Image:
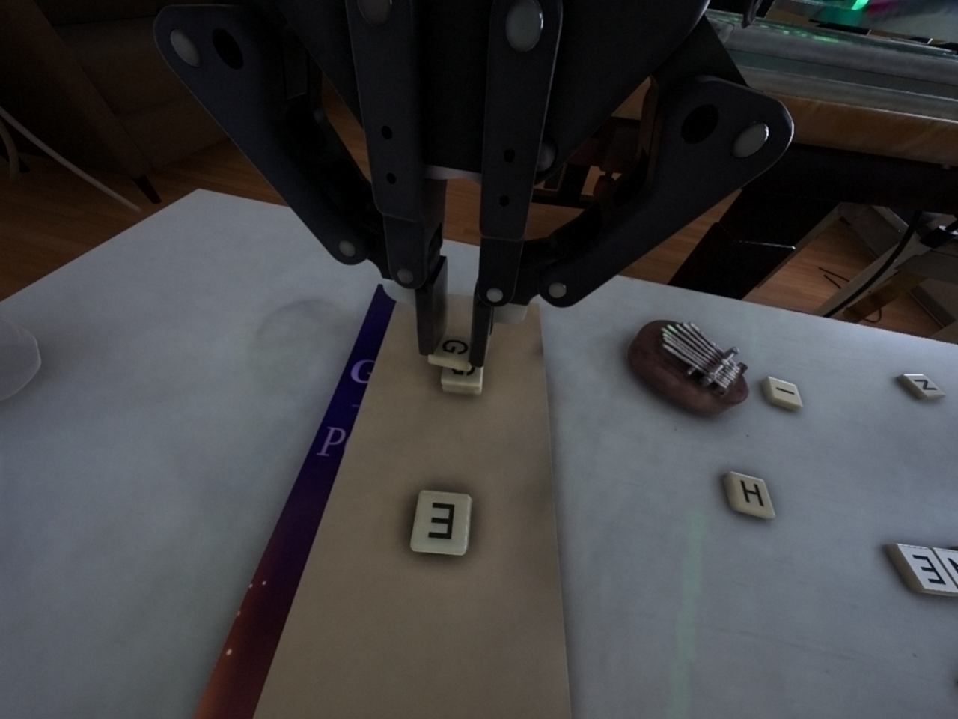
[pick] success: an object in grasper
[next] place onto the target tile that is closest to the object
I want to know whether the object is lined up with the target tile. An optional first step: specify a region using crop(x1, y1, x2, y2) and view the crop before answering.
crop(380, 300, 510, 430)
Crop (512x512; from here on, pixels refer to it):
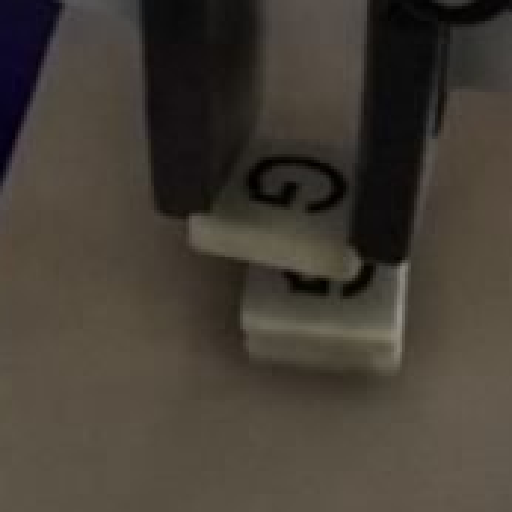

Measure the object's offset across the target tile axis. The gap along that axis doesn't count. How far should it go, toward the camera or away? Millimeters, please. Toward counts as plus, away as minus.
-1.3 mm

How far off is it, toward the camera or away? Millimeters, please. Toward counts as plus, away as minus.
+1.3 mm
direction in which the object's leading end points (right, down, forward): [-0.13, 0.78, 0.62]

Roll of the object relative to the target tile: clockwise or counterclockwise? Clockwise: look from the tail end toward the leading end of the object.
clockwise
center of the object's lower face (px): (289, 216)
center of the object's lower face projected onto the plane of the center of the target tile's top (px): (287, 264)
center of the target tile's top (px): (328, 258)

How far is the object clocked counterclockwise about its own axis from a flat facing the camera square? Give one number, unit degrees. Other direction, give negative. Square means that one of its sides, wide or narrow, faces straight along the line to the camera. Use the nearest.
-11
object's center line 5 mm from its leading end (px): (293, 182)

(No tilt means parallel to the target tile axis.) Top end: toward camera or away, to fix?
toward

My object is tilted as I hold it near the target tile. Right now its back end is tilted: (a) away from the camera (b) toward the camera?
a
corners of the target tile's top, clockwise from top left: (261, 188), (410, 207), (399, 333), (238, 314)

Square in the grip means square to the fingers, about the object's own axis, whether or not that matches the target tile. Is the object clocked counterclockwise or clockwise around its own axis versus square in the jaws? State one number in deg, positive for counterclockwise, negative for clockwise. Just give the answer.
-1

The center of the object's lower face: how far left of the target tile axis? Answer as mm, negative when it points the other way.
4.9
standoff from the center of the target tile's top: 9.8 mm
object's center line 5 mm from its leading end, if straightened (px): (291, 189)
